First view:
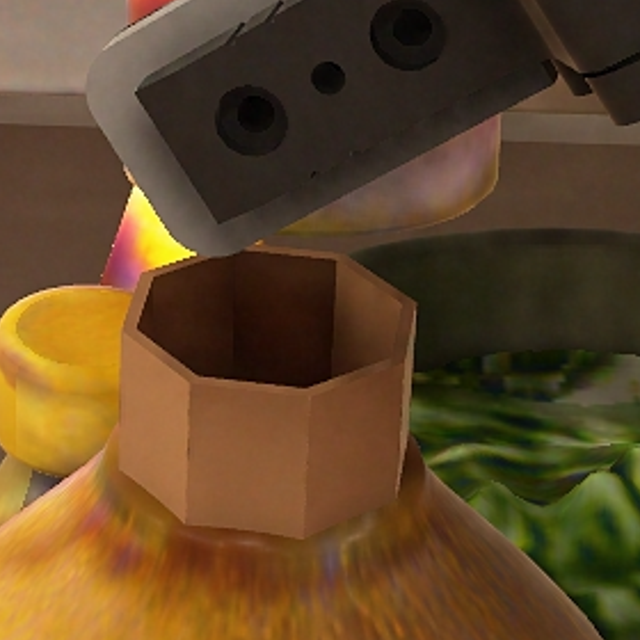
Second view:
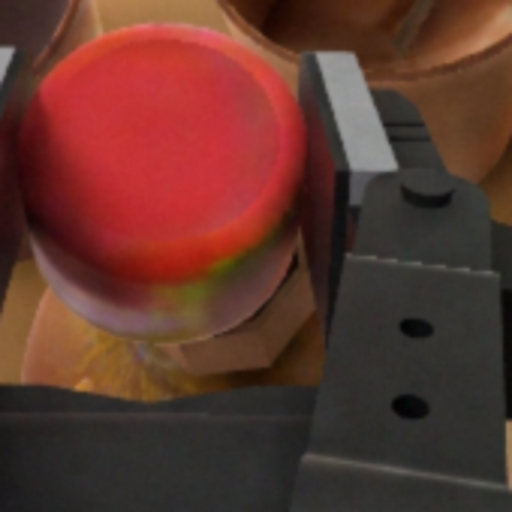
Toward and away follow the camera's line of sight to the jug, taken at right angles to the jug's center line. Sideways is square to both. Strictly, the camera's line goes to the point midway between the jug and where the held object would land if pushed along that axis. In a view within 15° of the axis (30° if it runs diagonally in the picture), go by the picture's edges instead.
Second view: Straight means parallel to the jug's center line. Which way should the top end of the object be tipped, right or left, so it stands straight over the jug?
It should be tipped left.
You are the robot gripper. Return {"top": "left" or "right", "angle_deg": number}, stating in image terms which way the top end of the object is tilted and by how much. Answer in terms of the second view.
{"top": "right", "angle_deg": 10}
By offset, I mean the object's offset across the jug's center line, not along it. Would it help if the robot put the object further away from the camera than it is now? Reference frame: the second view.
Yes
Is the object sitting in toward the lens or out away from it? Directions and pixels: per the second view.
in
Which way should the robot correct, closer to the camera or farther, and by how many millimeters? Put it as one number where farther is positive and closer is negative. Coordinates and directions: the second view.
+2 mm
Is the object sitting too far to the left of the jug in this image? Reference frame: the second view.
Yes
